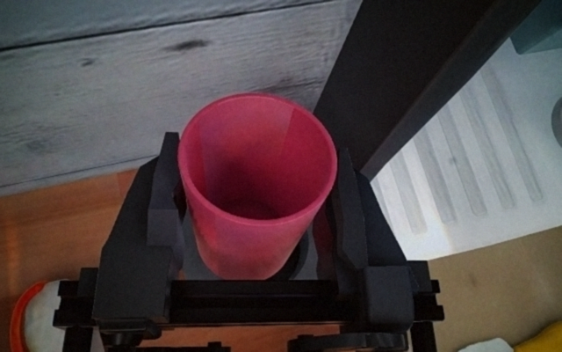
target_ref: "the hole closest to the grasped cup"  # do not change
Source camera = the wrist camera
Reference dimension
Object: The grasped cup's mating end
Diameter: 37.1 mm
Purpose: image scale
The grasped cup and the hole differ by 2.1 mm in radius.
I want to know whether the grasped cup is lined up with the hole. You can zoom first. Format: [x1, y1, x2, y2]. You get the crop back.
[120, 120, 350, 350]
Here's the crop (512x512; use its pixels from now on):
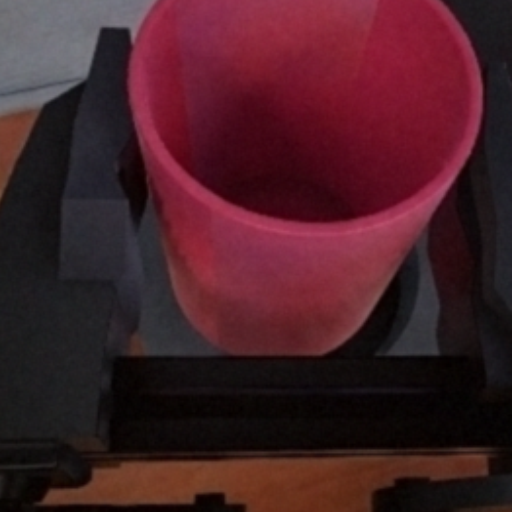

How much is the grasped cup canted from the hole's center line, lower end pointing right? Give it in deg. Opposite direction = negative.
-2

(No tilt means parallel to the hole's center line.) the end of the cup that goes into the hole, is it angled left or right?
left

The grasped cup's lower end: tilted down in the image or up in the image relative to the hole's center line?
Down

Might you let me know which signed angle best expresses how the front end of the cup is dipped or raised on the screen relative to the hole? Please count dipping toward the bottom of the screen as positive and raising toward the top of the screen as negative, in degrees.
+16°

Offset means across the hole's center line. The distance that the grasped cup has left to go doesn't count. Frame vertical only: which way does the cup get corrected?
Toward the top

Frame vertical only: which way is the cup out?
Toward the bottom

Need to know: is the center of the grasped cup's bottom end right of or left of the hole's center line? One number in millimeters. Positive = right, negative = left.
-7.0

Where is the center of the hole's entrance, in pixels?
(310, 270)

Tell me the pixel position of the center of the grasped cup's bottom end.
(276, 264)

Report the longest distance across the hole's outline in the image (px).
222 px

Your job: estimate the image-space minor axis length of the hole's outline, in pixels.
219 px

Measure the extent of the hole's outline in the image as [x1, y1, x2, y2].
[198, 163, 418, 383]

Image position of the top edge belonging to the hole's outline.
(311, 162)

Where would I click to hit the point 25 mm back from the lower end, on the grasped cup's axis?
(289, 192)

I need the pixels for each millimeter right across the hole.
5.3

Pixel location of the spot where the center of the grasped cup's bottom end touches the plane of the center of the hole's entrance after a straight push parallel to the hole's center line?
(272, 282)
